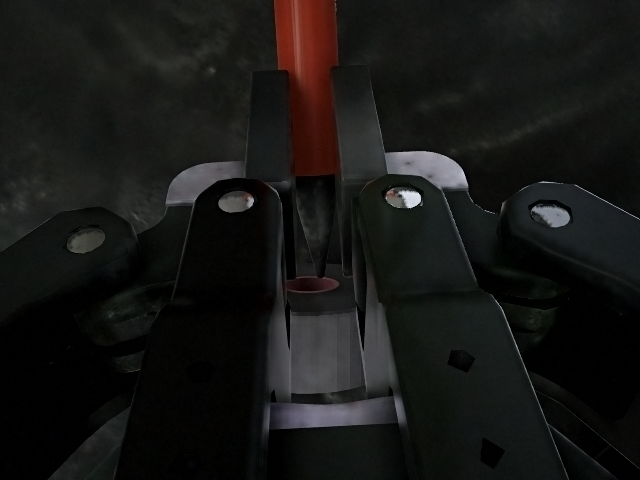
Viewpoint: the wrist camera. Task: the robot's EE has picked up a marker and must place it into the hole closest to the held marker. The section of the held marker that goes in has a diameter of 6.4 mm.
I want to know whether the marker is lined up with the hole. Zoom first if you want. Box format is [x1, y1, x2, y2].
[210, 120, 440, 350]
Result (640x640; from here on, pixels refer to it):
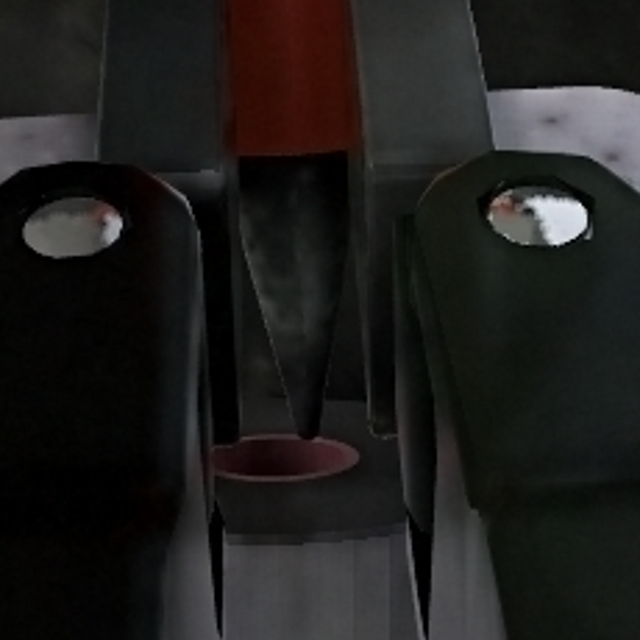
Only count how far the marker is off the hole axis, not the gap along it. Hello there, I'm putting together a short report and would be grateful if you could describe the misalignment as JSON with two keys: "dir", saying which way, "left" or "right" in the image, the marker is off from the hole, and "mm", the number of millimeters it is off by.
{"dir": "right", "mm": 2.6}
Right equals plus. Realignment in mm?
-2.6 mm
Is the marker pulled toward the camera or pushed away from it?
pulled
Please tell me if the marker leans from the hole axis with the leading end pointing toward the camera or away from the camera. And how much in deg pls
Toward, 1 degree
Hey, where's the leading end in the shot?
(308, 439)
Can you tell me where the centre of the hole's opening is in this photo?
(275, 456)
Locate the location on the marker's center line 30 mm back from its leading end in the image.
(285, 42)
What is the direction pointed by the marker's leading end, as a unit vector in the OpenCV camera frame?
[0.06, 0.98, 0.19]
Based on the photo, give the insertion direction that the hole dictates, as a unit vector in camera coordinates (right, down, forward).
[0.01, 0.98, 0.20]
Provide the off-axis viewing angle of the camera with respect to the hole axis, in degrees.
74 degrees
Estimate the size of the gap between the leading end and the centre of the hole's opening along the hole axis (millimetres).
2.0 mm
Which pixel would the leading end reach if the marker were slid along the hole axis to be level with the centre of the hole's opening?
(308, 464)
